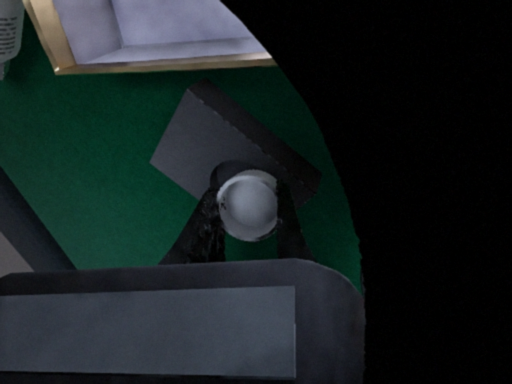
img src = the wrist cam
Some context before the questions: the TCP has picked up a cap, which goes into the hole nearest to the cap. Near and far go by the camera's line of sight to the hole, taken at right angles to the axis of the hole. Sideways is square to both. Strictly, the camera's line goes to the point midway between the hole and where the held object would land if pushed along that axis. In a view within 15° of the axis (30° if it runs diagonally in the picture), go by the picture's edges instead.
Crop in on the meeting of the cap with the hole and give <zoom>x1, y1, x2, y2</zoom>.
<zoom>150, 100, 340, 290</zoom>
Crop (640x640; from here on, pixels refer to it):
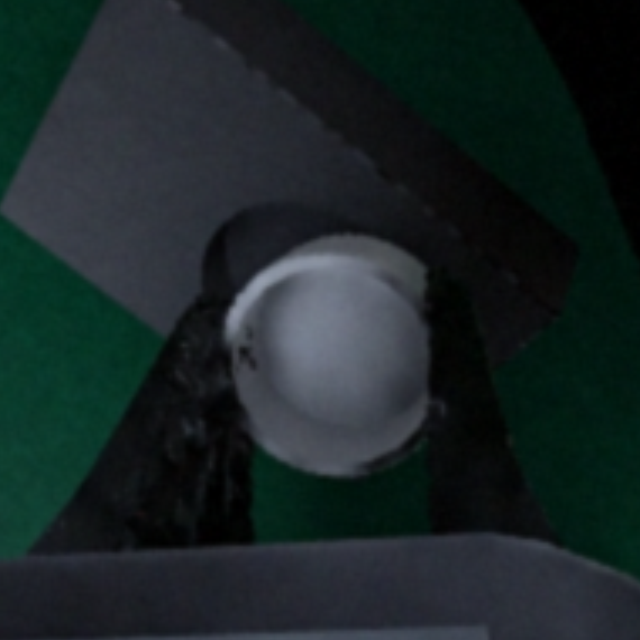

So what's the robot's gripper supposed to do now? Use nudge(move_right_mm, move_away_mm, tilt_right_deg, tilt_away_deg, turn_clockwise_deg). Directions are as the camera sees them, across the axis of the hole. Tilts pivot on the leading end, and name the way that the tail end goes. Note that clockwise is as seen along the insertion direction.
nudge(-7.9, 6.1, 2, 22, 0)

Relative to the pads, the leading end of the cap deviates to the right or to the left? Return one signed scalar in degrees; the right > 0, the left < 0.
+1
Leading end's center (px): (352, 334)
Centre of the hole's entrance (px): (308, 305)
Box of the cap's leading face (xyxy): [251, 232, 456, 431]
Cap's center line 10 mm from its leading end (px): (339, 355)
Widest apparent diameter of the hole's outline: 235 px
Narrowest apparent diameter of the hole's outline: 176 px
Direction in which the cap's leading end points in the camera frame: [0.17, -0.26, 0.95]
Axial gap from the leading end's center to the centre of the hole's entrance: 7.5 mm
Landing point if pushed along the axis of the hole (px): (368, 306)
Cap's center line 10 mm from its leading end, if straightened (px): (329, 377)
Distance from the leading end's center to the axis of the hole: 9.9 mm
